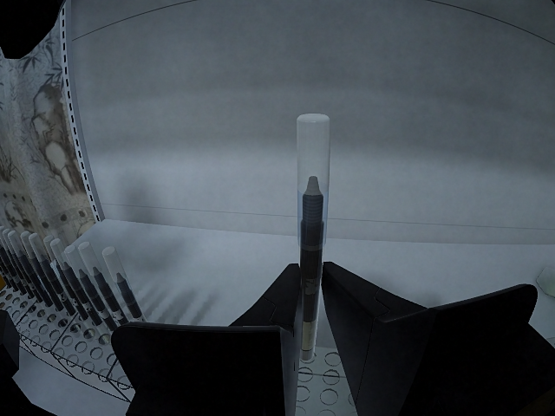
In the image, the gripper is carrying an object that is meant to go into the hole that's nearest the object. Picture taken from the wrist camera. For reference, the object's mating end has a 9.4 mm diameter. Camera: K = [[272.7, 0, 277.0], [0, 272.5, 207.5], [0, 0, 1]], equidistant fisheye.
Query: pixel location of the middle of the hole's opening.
[304, 374]

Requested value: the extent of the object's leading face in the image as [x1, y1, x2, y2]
[297, 347, 313, 361]

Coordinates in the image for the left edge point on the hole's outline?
[295, 373]

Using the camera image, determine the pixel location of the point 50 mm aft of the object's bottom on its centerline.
[308, 303]

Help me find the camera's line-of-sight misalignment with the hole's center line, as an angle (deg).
27°

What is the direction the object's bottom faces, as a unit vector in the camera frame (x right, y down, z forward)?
[0.05, 0.85, 0.52]

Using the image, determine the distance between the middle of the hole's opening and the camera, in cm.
19.9 cm

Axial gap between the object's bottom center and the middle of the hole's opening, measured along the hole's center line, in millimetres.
34 mm

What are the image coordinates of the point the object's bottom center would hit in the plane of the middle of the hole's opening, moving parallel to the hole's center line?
[303, 379]

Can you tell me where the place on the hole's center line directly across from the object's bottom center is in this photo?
[306, 348]

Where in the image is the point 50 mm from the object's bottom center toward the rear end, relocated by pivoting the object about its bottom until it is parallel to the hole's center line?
[309, 298]

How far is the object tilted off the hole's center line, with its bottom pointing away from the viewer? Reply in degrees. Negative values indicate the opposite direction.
+4

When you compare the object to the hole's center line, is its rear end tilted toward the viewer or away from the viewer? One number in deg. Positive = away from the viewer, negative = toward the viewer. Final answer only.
-4

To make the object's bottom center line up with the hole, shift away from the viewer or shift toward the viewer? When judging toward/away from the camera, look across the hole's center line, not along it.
Away

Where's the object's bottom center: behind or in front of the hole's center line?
In front

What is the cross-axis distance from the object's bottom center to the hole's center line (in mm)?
4 mm

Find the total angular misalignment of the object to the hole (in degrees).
4°
